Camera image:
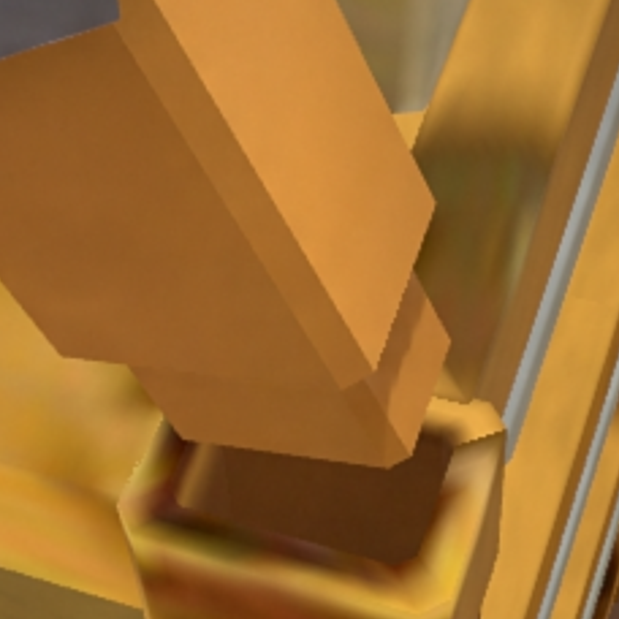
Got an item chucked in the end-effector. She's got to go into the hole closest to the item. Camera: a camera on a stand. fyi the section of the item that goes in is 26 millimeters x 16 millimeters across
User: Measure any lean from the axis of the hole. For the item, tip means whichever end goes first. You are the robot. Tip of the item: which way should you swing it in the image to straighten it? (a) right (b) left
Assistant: b

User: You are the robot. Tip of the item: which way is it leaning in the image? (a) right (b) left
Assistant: a

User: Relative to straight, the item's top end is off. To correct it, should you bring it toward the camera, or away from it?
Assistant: toward
